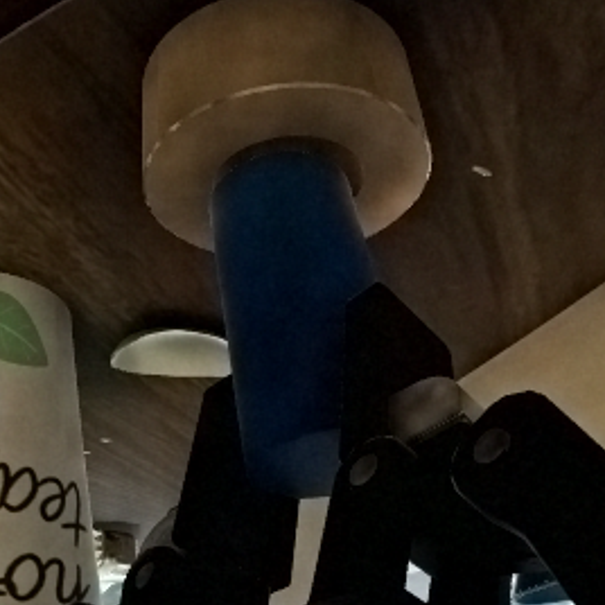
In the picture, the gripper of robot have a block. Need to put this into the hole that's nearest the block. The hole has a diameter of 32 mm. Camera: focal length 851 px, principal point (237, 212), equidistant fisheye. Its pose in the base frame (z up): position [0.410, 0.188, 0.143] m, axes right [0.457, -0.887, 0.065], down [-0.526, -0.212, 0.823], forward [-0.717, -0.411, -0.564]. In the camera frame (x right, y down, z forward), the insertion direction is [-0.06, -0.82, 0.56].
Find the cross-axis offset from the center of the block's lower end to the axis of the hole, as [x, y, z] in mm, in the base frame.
[1.2, -1.9, 0.0]

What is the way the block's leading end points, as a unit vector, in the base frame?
[-0.13, 0.00, -0.99]
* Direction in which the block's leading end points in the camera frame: [-0.12, -0.75, 0.65]

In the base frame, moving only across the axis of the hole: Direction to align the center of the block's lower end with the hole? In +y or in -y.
-y
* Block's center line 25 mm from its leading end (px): (300, 299)
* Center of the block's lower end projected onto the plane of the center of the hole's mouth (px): (278, 185)
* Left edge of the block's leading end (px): (209, 212)
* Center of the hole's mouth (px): (288, 184)
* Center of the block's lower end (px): (279, 200)

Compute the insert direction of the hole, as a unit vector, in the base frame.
[0.00, 0.00, -1.00]
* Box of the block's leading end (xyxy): [208, 149, 349, 245]

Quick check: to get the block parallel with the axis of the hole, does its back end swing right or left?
Left

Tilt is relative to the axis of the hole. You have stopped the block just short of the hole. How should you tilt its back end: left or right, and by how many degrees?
Left, 4°
